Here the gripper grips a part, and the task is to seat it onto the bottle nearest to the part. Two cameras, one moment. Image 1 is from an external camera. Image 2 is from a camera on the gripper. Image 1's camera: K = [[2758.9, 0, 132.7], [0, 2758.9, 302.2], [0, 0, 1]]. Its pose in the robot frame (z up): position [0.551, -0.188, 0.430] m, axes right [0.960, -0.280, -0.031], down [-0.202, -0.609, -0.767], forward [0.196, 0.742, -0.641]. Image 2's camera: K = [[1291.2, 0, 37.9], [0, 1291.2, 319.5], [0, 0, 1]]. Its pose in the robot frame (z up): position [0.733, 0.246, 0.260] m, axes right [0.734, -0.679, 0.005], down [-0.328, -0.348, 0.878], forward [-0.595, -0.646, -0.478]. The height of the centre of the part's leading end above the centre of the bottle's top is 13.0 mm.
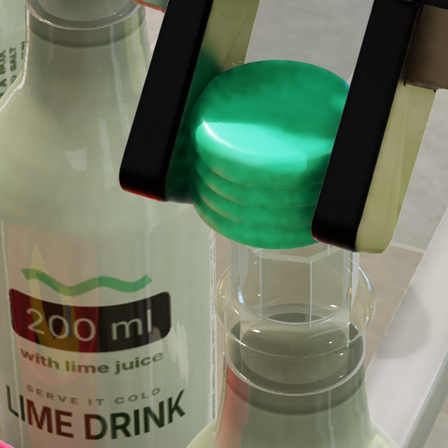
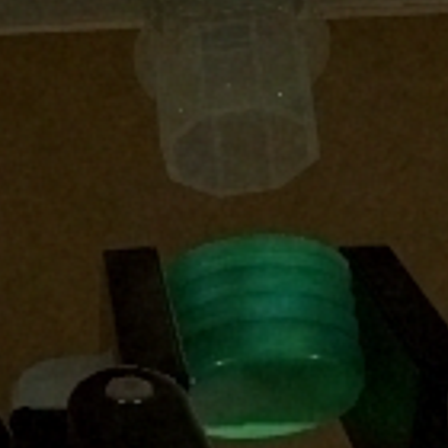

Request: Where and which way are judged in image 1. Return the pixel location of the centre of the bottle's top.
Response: (295, 222)
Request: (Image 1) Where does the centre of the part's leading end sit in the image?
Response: (276, 196)
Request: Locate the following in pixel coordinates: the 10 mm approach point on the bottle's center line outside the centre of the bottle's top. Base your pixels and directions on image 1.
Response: (296, 171)
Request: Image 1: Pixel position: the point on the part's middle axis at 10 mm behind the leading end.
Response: (277, 144)
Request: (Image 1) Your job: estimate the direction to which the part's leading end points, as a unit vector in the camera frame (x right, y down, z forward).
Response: [0.02, 0.74, 0.67]
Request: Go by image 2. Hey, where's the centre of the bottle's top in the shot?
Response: (240, 151)
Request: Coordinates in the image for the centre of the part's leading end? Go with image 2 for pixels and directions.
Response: (249, 282)
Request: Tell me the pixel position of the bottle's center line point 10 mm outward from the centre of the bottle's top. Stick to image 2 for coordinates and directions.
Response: (247, 217)
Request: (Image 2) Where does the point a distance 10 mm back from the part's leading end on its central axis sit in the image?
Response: (257, 352)
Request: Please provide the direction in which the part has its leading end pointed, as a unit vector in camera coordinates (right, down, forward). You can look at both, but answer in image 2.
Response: [-0.03, -0.89, 0.45]
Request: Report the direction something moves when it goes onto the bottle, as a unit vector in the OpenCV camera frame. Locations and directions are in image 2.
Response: [-0.01, -0.88, 0.48]
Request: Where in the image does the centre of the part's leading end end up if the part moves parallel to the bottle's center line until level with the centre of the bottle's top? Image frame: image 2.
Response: (240, 198)
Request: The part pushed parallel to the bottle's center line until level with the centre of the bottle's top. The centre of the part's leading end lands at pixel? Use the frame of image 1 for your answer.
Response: (276, 263)
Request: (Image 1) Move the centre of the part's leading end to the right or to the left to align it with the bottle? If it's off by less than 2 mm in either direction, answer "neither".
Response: Right
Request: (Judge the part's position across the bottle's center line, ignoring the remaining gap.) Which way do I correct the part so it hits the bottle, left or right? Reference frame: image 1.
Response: right
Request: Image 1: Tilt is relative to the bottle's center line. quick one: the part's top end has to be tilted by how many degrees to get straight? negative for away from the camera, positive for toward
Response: -2°
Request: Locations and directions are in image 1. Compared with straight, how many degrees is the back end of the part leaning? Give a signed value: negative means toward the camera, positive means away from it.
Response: -2°
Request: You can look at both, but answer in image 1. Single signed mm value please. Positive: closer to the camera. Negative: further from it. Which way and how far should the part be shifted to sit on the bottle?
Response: -10.3
